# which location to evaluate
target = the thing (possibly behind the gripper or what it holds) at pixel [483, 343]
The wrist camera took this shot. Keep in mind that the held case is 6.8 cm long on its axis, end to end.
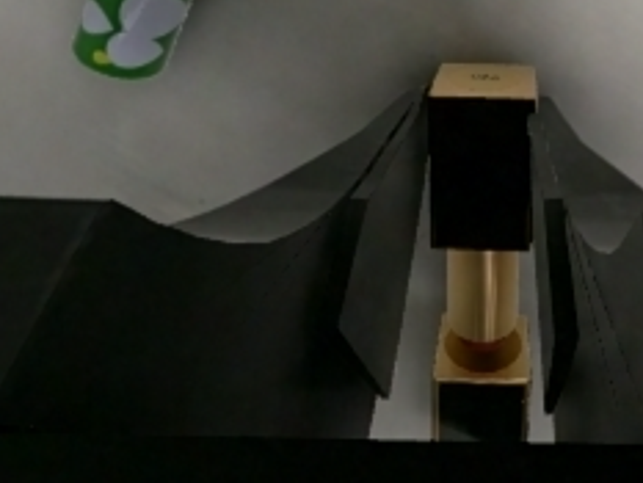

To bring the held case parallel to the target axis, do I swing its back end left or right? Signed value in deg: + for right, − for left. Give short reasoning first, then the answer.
Leading end at (482, 334)
50 mm back along its center line: (484, 152)
If it were straight, that would be at (487, 151)
The difference has a component of 3.4 px left
At about 4.3 px/mm, that's 3.4 / 4.3 = 0.8 mm
Its back end leans asin(0.8 / 50) = 1° that way, so its leading end points right
Final answer: 1
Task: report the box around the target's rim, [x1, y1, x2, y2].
[444, 317, 521, 372]
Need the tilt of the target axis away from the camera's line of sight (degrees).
50°
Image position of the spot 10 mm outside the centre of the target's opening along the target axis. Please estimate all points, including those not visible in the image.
(484, 308)
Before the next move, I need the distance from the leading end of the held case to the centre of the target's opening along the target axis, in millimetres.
1.1 mm
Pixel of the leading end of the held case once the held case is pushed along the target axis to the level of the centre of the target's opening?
(482, 338)
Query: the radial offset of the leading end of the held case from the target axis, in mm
1.7 mm
